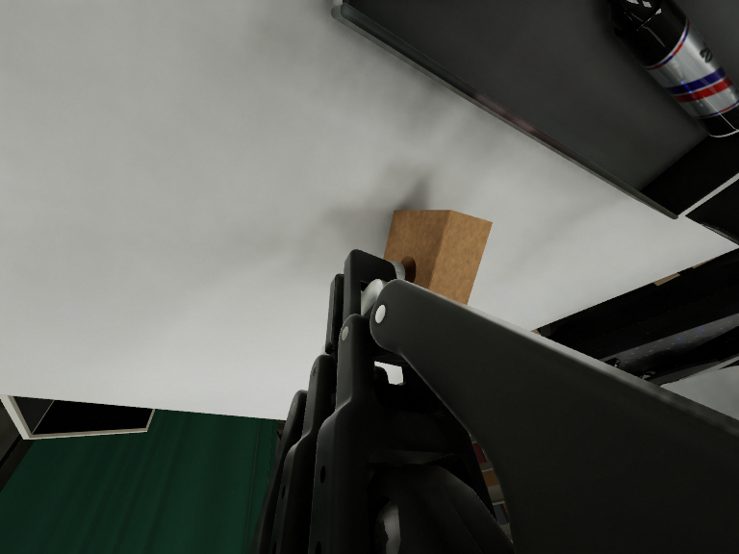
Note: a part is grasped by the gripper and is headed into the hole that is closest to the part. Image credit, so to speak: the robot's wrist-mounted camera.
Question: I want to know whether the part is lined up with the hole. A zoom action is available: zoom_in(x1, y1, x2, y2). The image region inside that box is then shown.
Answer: zoom_in(350, 220, 450, 320)
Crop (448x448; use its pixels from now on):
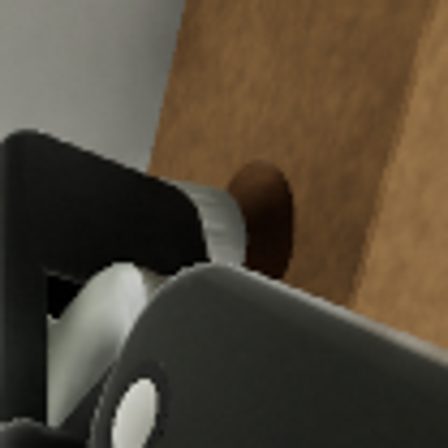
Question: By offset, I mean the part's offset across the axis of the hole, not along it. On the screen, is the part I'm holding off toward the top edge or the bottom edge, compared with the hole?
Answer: bottom
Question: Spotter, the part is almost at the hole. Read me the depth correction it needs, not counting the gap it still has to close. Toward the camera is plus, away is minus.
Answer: -3.4 mm
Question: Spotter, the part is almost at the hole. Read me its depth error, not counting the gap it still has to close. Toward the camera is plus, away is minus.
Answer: +3.4 mm
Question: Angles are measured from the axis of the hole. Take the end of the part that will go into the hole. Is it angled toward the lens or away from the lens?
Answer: Away from the lens
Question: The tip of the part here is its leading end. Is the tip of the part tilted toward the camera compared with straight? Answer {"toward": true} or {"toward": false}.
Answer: {"toward": false}
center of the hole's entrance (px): [249, 237]
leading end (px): [205, 246]
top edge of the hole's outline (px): [261, 159]
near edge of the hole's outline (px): [293, 243]
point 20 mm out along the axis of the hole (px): [102, 216]
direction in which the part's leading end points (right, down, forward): [0.82, 0.09, 0.57]
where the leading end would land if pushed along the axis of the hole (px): [262, 254]
